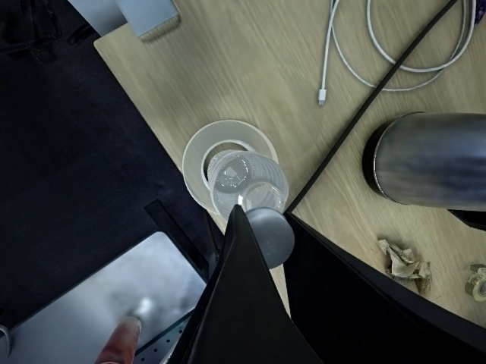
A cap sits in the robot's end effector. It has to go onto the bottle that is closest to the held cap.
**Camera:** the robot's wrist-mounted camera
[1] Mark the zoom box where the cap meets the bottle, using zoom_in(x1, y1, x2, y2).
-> zoom_in(200, 170, 320, 290)
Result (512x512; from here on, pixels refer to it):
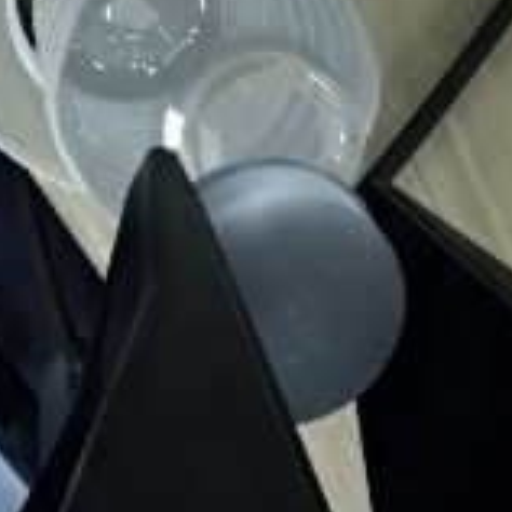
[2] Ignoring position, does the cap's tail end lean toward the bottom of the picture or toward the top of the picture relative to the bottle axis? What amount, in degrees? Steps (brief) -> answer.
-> Leading end at [261, 270]
10 mm back along its center line: [285, 309]
If it were straight, that would be at [285, 306]
The difference has a component of 2.9 px toward the bottom of the picture
At about 8.75 px/mm, that's 2.9 / 8.75 = 0.3 mm
Its tail end leans asin(0.3 / 10) = 2° that way, so its leading end points toward the top of the picture
So: 2° down
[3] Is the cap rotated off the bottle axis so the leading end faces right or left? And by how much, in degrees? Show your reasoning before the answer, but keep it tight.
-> Leading end at [261, 270]
10 mm back along its center line: [285, 309]
If it were straight, that would be at [285, 306]
The difference has a component of 0.1 px right
At about 8.99 px/mm, that's 0.1 / 8.99 = 0.0 mm
Its tail end leans asin(0.0 / 10) = 0° that way
So: 0°
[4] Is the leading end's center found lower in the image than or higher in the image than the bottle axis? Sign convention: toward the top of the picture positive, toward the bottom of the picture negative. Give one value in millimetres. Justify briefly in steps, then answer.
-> Leading end at [261, 270], bottle at [282, 152]
Gap along the axis ≈ 23.1 mm
Pushed straight on, it lands at [220, 207]
Its miss has a component of 51.5 px toward the bottom of the picture
Scale that way ≈ 6.77 px/mm
Offset = 51.5 / 6.77 = 7.6 mm
So: -7.6
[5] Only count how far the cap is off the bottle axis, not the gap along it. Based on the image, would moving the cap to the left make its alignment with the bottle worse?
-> Yes
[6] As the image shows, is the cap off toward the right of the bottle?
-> No
